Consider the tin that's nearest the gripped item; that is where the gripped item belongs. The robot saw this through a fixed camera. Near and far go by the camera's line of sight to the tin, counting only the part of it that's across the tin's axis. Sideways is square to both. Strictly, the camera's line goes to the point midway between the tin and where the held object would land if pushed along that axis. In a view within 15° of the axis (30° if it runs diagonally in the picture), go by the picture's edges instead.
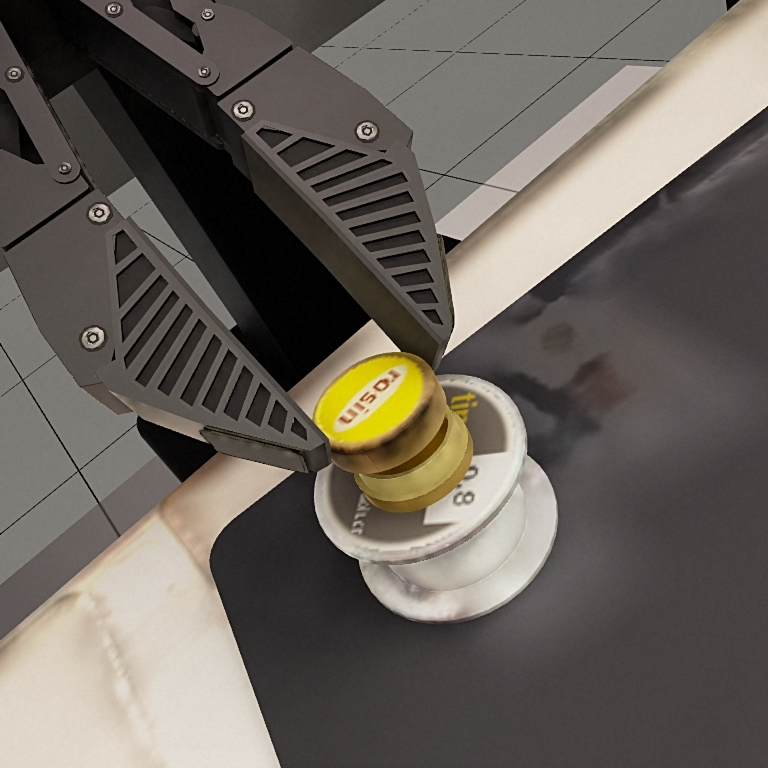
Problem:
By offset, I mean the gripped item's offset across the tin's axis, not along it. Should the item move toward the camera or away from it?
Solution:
away
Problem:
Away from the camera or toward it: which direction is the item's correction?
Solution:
Away from the camera.
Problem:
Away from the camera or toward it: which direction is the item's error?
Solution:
Toward the camera.
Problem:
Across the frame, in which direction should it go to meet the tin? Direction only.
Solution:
right
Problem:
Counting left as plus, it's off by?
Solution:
1.4 mm
